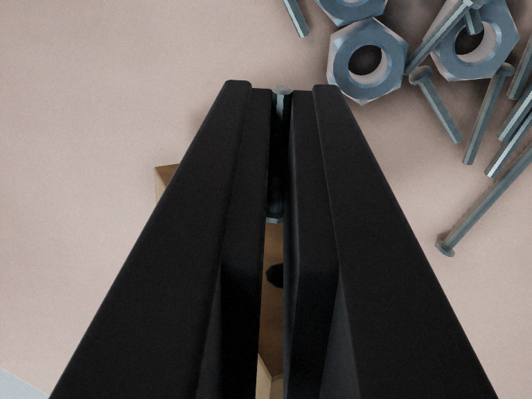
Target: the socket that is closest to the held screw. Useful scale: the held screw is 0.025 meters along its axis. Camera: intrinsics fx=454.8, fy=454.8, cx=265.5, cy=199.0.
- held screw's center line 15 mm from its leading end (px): (278, 145)
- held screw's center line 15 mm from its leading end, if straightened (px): (281, 139)
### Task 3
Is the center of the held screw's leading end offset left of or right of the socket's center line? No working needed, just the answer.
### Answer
left
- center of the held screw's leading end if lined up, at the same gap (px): (291, 224)
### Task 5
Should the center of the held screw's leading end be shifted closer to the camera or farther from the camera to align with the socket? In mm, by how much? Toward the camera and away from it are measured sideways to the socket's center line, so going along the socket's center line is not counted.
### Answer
1.5 mm closer
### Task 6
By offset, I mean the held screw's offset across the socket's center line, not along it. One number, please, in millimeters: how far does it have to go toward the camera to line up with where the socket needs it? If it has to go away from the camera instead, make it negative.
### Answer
+1.5 mm
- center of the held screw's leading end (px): (274, 217)
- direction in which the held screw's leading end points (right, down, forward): [-0.03, 0.77, 0.63]
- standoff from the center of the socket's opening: 11.7 mm
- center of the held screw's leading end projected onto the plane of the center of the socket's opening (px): (269, 268)
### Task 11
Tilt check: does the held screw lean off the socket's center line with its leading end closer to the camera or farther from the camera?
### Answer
farther
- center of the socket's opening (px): (285, 275)
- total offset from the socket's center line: 3.4 mm
